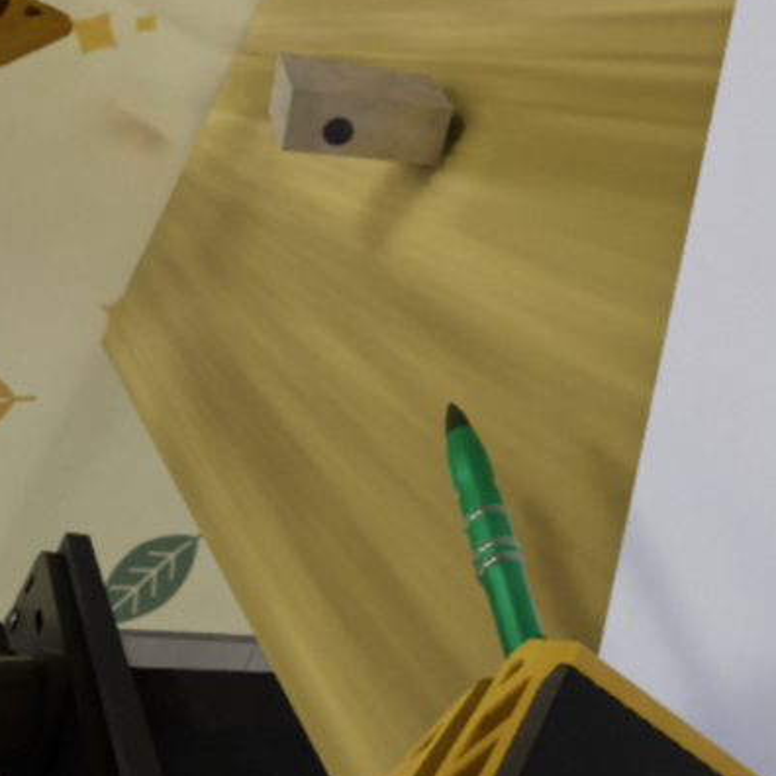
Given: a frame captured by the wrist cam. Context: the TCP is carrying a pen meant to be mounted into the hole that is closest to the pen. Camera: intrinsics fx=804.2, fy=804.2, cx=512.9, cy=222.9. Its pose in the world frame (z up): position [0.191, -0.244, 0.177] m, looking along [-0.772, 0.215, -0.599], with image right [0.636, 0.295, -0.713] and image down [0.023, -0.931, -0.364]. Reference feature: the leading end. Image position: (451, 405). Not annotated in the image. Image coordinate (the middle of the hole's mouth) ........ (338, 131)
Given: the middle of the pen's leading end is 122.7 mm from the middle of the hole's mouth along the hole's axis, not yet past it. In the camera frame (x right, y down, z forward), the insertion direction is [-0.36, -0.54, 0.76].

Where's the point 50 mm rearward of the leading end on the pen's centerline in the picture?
(516, 620)
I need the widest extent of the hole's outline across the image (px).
32 px
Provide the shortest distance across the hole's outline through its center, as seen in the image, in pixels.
28 px
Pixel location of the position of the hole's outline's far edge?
(343, 144)
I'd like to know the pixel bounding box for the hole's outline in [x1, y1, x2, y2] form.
[322, 117, 354, 145]
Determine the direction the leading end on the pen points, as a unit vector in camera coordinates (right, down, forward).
[-0.29, -0.57, 0.77]
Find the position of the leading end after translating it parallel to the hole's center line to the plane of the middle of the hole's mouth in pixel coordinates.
(341, 144)
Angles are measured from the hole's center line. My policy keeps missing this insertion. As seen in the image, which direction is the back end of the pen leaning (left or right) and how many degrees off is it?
Left, 5 degrees
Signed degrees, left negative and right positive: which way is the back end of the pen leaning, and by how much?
-5°
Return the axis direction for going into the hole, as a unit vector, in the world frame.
[-0.83, 0.56, 0.00]
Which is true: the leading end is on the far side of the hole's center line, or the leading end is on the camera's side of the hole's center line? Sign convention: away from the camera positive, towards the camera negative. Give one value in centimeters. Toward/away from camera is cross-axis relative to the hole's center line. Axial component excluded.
0.49
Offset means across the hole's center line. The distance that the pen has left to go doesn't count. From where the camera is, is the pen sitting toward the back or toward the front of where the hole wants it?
back
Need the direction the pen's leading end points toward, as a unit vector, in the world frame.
[-0.79, 0.61, -0.05]
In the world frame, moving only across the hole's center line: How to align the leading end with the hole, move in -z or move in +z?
+z
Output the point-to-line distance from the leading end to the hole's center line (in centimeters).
0.50 cm
